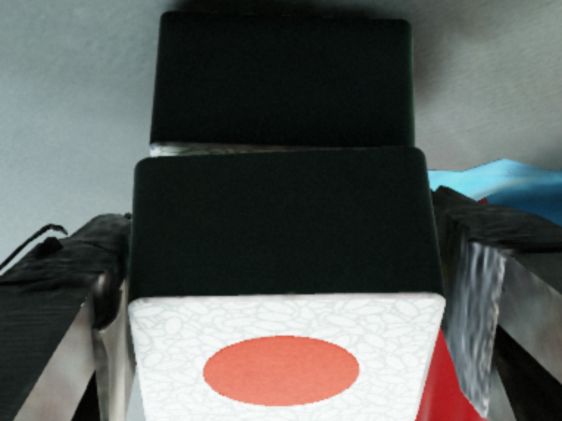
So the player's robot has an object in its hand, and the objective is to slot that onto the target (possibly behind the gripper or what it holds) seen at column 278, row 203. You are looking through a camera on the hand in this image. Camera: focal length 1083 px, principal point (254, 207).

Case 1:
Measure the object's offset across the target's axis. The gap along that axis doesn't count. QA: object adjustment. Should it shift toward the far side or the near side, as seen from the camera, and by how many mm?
Far side, 12.5 mm
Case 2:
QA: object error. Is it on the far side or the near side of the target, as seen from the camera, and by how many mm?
Near side, 12.5 mm
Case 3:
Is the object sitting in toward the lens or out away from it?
in
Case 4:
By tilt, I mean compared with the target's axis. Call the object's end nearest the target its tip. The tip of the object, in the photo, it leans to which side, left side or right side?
left
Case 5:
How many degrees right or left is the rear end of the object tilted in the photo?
4.3° right.
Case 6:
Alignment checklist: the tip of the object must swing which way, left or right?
right
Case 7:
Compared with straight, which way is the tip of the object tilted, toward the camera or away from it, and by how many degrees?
Away from the camera, 10.8°
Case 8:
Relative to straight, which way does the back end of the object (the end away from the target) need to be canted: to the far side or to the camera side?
Far side
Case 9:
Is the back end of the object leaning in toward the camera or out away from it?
toward
